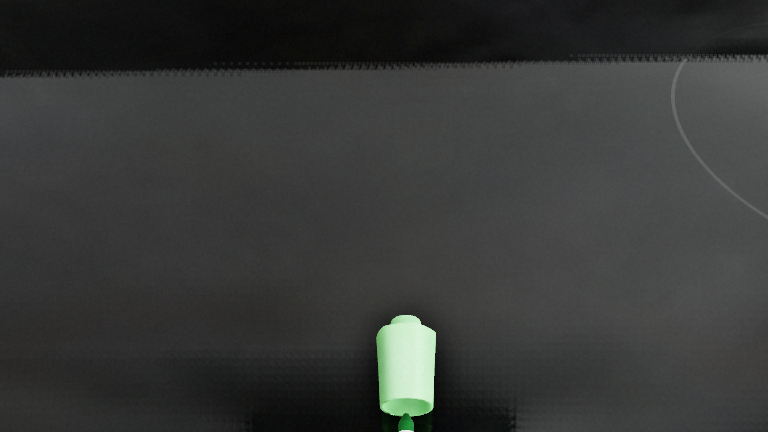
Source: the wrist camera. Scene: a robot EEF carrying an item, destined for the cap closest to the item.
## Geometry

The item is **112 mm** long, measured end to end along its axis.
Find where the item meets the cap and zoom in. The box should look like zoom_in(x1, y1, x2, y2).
zoom_in(360, 332, 460, 432)
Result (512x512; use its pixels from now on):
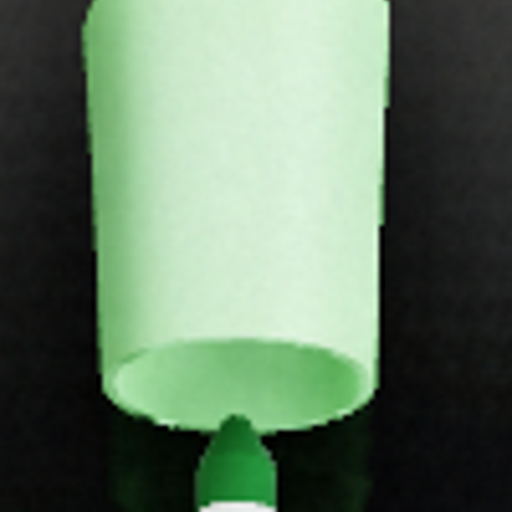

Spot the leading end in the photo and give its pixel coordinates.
[235, 420]

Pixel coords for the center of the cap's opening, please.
[238, 385]

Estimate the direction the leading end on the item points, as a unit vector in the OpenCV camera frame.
[0.02, -0.70, 0.72]

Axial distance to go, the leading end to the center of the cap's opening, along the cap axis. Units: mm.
2 mm

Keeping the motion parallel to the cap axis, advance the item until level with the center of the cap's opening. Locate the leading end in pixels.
[235, 383]

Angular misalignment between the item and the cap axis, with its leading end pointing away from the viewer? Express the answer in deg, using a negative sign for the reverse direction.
8

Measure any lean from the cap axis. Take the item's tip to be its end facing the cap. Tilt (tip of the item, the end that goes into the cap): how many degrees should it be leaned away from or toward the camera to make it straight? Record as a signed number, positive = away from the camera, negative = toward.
-8°

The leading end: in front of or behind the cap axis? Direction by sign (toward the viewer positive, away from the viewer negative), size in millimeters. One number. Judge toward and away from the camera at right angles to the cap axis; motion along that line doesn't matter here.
0
